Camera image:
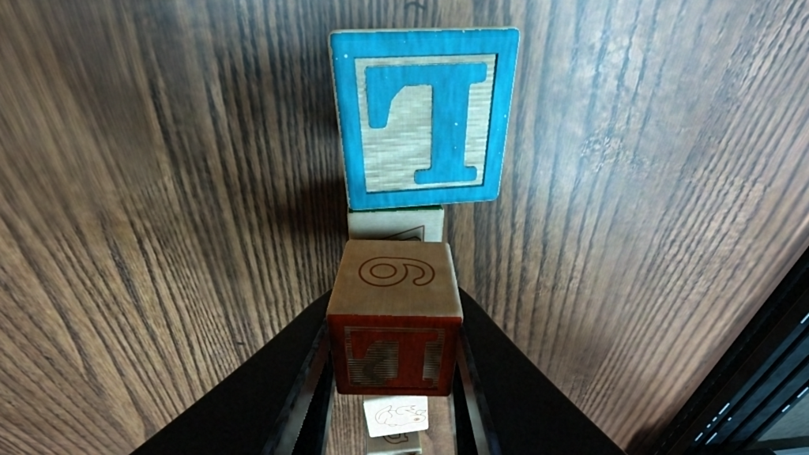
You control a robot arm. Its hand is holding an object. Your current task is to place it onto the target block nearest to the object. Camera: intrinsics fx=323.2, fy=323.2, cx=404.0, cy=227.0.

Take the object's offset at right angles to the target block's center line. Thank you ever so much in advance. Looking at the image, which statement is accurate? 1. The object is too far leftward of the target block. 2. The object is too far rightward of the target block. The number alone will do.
1
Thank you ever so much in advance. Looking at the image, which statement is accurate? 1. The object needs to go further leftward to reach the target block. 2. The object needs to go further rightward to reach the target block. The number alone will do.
2
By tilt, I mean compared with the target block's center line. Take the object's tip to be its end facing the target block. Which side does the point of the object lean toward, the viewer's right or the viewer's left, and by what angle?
The viewer's right, 7°
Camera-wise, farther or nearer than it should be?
Farther
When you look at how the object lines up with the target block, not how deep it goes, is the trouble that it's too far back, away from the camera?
Yes
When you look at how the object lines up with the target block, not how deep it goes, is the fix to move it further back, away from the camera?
No
